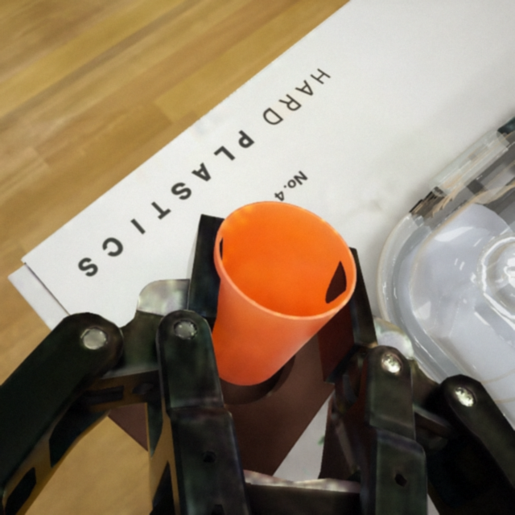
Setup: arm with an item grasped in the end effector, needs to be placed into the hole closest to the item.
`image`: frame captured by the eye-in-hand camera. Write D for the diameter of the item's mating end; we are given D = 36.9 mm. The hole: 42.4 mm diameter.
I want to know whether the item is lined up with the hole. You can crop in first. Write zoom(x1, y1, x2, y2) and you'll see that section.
zoom(110, 245, 380, 515)
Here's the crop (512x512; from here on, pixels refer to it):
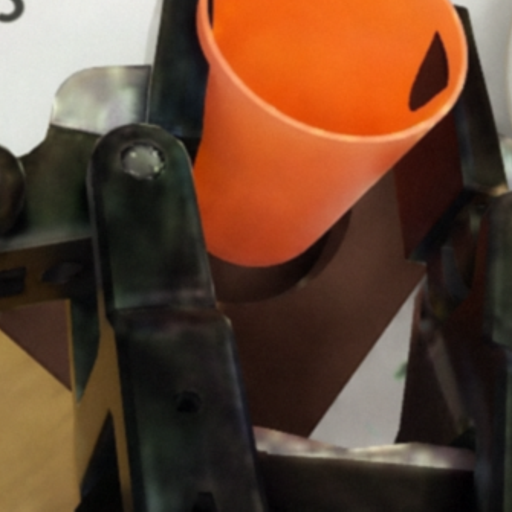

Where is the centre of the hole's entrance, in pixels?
(246, 193)

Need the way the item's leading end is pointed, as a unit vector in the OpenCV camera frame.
[-0.27, 0.61, 0.74]

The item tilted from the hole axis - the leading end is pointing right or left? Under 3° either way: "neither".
left

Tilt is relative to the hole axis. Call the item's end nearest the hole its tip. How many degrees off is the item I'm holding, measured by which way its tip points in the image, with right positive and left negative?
-12°

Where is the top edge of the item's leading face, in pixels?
(242, 123)

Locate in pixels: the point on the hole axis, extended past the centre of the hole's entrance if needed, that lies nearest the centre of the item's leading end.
(248, 187)

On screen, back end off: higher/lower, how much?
Higher, 22°

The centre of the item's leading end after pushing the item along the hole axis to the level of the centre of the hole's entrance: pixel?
(247, 197)

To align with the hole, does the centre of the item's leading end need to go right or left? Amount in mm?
left, 0.3 mm

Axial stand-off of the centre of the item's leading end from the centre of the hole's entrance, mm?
Can't tell exactly from nearly end-on: about 0 to 15 mm. A look from the side would help.

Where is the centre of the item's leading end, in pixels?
(249, 192)

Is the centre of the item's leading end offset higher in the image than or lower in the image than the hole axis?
lower

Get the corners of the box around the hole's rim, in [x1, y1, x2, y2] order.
[138, 88, 352, 304]

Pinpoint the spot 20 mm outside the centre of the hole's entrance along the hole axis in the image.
(250, 180)
